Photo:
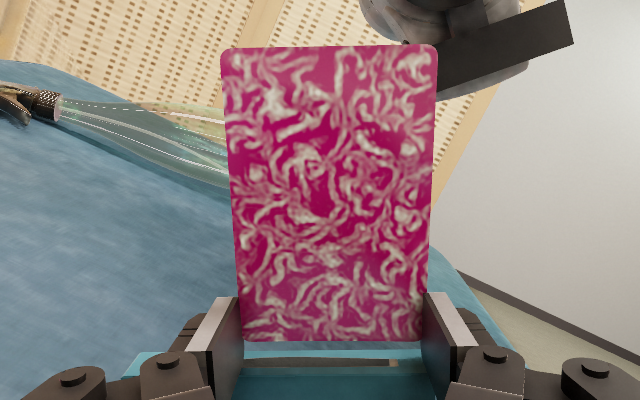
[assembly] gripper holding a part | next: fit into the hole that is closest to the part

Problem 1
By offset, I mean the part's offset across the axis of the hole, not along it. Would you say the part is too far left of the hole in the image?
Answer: No
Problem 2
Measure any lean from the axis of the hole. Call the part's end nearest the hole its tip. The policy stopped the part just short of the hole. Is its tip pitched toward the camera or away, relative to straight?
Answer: Its tip is pitched away from the camera.
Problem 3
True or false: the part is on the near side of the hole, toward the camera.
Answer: False
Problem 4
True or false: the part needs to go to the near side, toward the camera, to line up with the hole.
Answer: True
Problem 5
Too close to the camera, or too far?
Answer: Too far.
